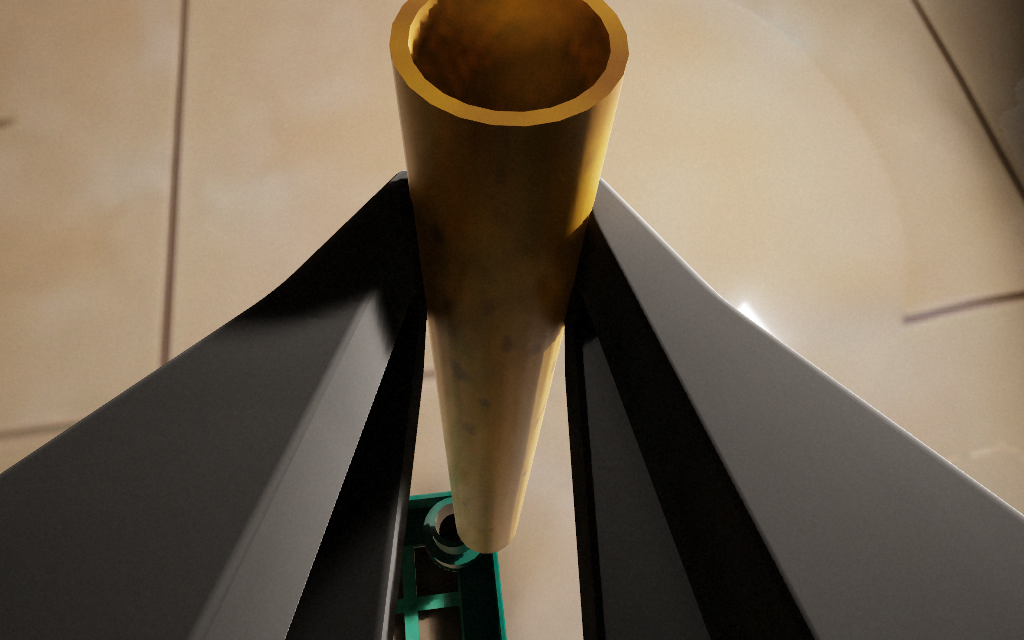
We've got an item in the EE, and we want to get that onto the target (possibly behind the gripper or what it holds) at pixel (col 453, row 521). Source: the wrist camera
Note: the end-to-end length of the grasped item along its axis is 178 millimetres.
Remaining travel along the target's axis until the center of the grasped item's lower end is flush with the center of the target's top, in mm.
Unclear when looking along the axis: roughly 0 to 8 mm. A side view would help.
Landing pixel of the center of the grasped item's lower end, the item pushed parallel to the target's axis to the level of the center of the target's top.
(486, 523)
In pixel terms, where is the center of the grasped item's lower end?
(486, 521)
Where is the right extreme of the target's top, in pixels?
(477, 522)
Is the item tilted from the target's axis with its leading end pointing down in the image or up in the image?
Down
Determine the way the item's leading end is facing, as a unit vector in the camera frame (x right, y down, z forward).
[-0.04, 0.49, 0.87]
